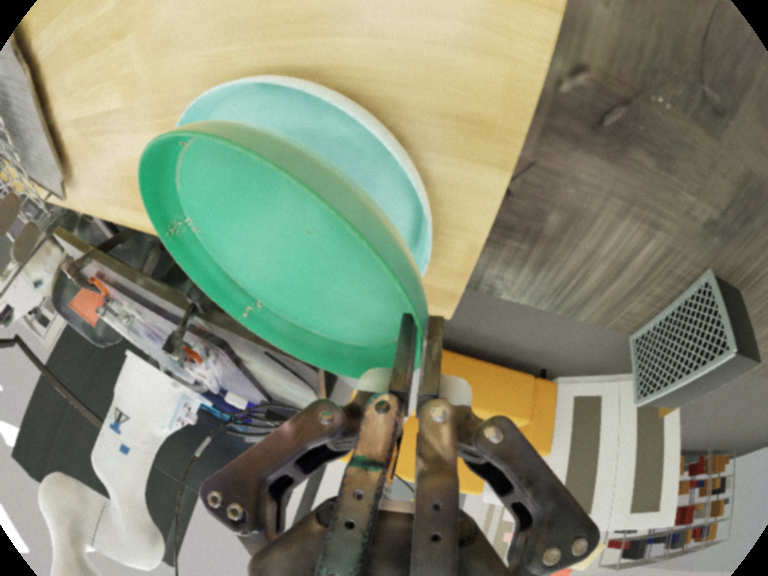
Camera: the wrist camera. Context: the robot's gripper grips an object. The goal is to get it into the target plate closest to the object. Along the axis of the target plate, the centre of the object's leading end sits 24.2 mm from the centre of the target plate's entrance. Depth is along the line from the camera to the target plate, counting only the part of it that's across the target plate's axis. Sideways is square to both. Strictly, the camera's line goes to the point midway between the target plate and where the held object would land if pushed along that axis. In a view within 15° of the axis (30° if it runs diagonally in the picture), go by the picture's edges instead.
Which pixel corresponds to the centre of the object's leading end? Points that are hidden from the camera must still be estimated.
(281, 258)
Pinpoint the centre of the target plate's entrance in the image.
(281, 223)
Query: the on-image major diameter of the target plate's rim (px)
285 px
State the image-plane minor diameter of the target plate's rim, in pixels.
186 px
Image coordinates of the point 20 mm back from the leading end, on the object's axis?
(261, 284)
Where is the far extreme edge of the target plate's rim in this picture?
(251, 276)
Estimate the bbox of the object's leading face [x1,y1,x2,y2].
[176, 119, 426, 344]
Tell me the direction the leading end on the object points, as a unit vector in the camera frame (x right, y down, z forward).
[0.40, -0.75, 0.53]
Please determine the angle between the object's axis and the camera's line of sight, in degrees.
64 degrees
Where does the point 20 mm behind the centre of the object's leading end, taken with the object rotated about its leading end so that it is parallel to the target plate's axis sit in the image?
(265, 286)
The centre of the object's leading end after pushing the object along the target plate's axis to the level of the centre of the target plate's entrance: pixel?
(300, 228)
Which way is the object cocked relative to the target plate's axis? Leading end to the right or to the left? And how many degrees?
right, 6 degrees
